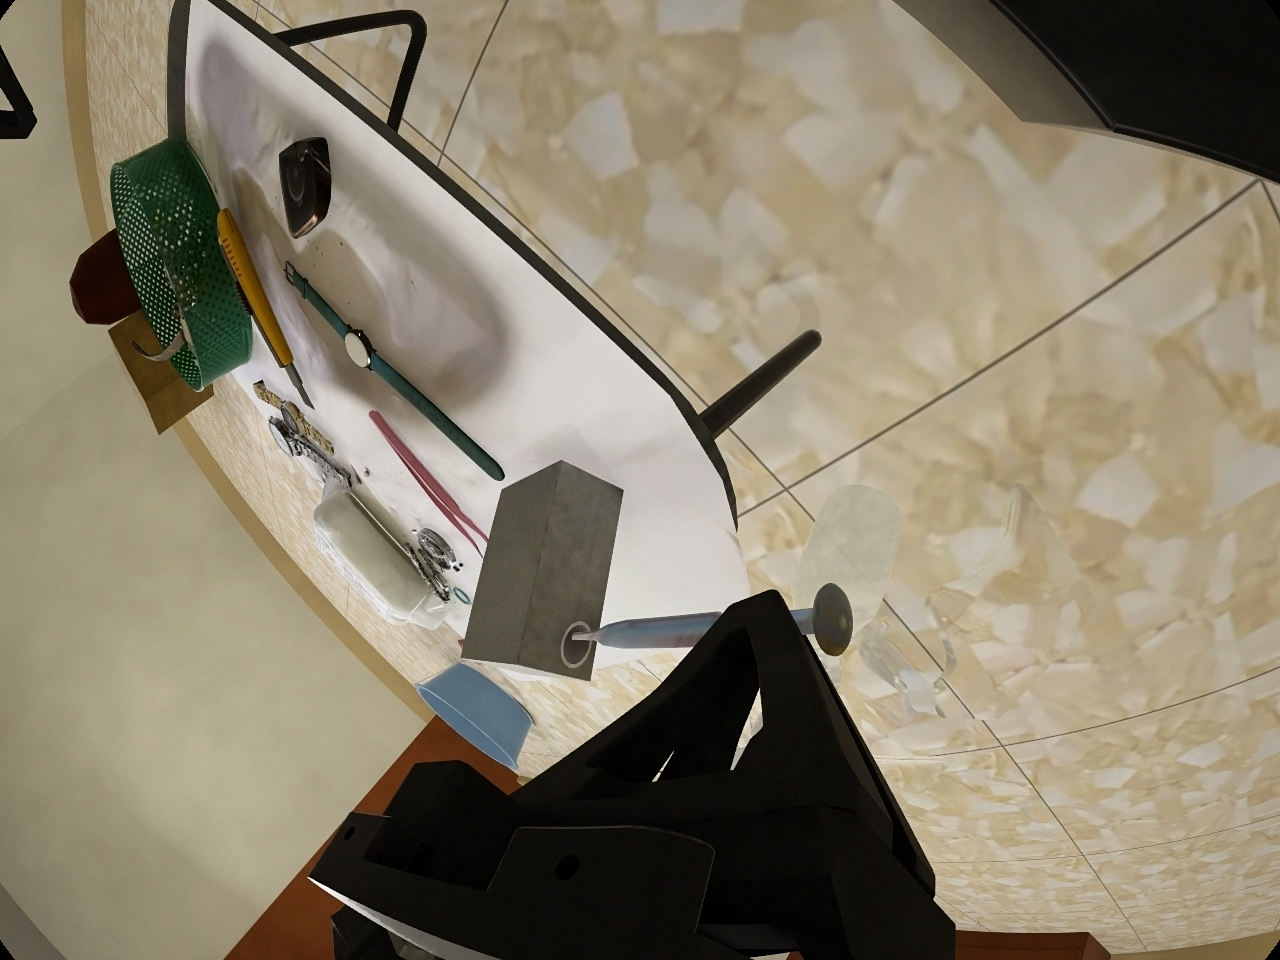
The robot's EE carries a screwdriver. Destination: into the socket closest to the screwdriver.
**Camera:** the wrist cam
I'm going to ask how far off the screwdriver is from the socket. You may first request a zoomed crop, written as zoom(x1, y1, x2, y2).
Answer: zoom(540, 570, 640, 670)
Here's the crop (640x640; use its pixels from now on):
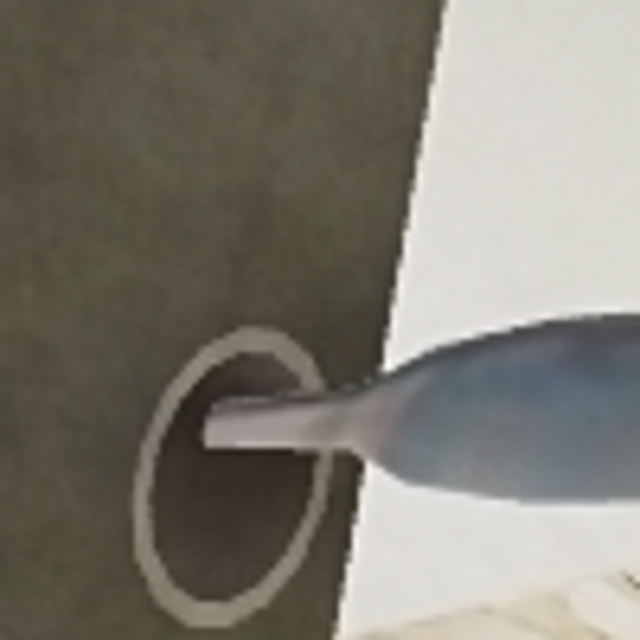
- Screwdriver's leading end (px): (212, 423)
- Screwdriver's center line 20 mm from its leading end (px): (412, 420)
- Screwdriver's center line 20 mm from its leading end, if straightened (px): (419, 421)
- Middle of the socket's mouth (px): (234, 477)

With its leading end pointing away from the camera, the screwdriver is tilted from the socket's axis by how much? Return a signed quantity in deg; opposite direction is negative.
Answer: 1
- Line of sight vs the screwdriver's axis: 32 degrees

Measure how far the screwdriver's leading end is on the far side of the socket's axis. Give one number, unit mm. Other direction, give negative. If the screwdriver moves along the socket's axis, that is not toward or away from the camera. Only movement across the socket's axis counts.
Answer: -2
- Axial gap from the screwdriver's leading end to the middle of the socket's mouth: 0 mm
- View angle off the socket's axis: 34 degrees
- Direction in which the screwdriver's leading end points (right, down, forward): [-0.63, 0.24, 0.74]
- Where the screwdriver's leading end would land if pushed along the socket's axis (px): (210, 423)
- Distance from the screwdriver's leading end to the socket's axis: 4 mm
